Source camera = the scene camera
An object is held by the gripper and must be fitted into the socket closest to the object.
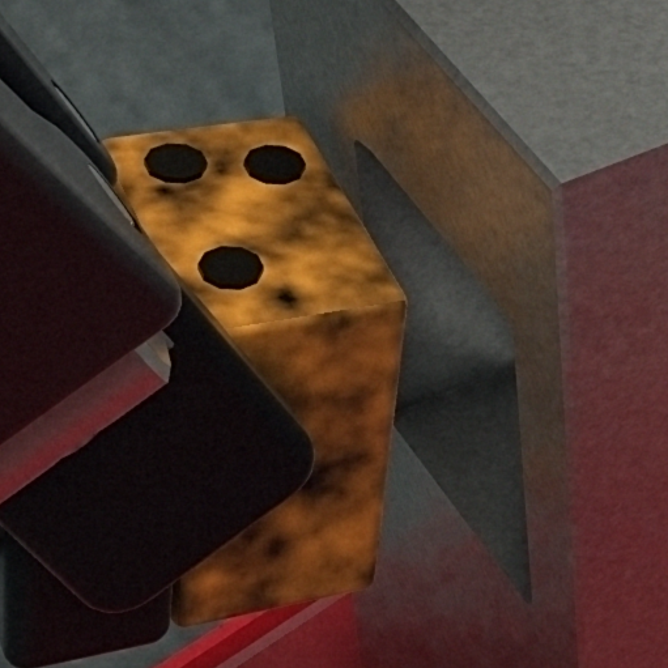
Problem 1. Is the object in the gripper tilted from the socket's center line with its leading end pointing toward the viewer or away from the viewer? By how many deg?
3° away
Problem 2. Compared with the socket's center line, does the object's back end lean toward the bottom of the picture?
No
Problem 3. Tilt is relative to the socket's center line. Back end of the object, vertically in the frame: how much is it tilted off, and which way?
12°, up
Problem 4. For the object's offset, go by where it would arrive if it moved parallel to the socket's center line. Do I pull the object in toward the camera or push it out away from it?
Pull it in toward the camera, 8.0 mm.
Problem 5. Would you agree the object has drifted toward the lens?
No
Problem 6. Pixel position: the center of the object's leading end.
(338, 351)
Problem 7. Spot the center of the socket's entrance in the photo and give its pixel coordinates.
(443, 372)
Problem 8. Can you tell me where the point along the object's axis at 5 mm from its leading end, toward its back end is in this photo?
(284, 360)
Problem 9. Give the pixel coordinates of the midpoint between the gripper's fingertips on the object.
(143, 408)
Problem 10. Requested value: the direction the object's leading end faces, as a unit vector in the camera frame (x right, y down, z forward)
[0.87, -0.14, 0.47]
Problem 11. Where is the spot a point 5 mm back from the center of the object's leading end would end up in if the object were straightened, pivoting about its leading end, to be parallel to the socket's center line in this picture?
(286, 371)
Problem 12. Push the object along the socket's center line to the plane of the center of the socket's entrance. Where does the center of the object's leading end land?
(397, 327)
